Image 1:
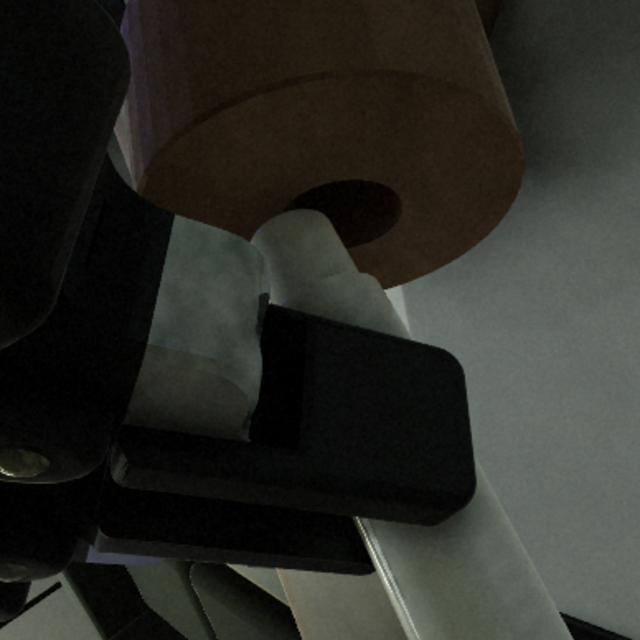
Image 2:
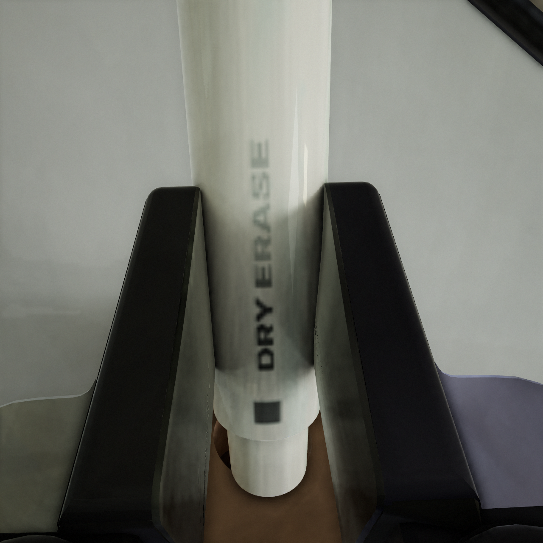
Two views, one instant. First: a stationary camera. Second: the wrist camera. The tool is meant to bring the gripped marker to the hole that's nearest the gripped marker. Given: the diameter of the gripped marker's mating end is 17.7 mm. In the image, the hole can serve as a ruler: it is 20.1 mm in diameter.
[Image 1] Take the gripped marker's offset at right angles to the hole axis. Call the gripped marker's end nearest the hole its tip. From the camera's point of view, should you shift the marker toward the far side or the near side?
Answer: The far side

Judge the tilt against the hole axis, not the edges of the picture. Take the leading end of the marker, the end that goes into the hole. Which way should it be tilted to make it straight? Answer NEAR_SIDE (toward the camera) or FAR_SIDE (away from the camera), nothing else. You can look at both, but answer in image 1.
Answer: NEAR_SIDE

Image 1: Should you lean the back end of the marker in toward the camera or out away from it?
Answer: away

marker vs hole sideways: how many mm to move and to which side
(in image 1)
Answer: 8.8 mm, right

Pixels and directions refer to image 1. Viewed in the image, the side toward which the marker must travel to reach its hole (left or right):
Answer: Right

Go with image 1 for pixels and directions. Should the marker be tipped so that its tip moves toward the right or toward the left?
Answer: Its tip should move toward the right.

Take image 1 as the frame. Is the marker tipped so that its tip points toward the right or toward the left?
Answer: Its tip points toward the left.
